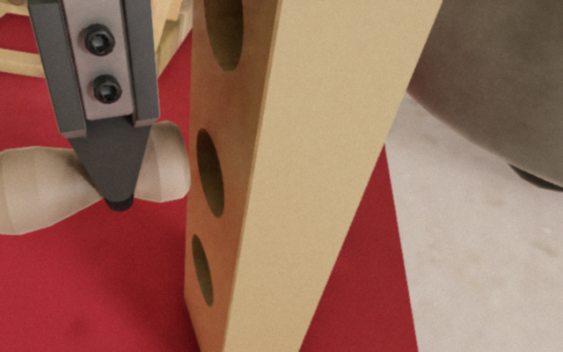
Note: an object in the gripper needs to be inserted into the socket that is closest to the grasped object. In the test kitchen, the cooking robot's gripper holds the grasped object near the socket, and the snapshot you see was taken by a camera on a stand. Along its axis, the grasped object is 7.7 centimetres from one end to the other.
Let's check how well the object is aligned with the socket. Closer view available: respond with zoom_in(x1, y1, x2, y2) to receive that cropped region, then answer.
zoom_in(0, 10, 310, 320)
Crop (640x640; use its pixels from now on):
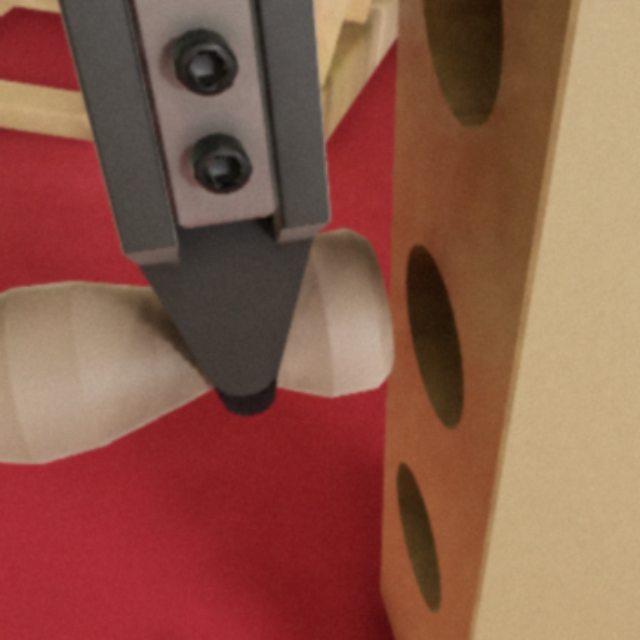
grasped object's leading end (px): x=376, y=305
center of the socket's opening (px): x=432, y=337
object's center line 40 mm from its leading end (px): x=59, y=353
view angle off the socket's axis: 76 degrees
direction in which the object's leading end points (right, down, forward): [0.92, -0.17, 0.36]
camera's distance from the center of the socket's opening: 14.5 cm
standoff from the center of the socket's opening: 8.5 mm
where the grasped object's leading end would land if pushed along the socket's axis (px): x=435, y=296

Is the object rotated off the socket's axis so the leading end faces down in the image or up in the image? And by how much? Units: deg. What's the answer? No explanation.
0 degrees

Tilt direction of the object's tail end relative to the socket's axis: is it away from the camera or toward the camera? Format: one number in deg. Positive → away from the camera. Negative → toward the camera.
1

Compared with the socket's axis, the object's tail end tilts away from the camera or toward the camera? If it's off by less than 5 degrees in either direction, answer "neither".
neither

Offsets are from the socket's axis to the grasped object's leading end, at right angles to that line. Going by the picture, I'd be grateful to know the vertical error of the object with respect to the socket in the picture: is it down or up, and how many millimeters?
Up, 5.8 mm

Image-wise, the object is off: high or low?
High

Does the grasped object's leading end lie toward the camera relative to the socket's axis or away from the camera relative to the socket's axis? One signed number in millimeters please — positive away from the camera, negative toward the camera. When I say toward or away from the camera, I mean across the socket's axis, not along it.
-5.5
